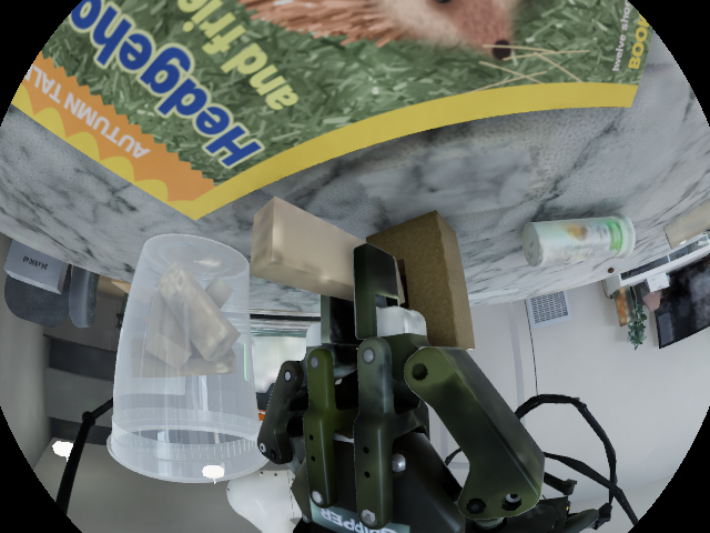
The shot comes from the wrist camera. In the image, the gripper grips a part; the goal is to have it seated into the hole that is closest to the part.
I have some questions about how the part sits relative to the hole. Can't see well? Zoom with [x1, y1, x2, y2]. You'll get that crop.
[220, 170, 450, 400]
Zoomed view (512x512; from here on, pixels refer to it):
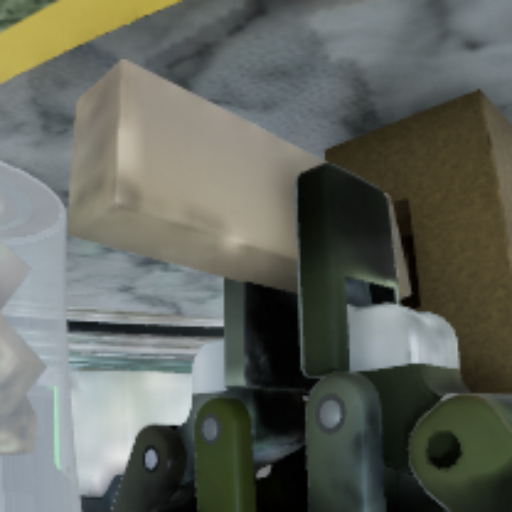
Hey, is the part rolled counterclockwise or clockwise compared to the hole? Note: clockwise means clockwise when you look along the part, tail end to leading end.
counterclockwise
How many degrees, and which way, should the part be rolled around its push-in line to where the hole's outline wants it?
7° clockwise.
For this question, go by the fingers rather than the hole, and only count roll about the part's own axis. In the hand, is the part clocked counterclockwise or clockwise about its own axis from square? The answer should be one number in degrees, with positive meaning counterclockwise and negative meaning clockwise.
+6
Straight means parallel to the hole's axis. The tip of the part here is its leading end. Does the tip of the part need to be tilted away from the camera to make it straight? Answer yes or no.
yes
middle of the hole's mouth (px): [385, 257]
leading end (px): [377, 253]
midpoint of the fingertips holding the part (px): [305, 195]
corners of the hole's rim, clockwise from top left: [353, 213], [408, 195], [420, 307], [362, 319]
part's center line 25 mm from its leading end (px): [309, 227]
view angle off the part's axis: 36 degrees
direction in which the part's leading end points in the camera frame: [0.65, 0.26, 0.72]
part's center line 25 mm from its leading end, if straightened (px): [311, 228]
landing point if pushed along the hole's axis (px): [380, 254]
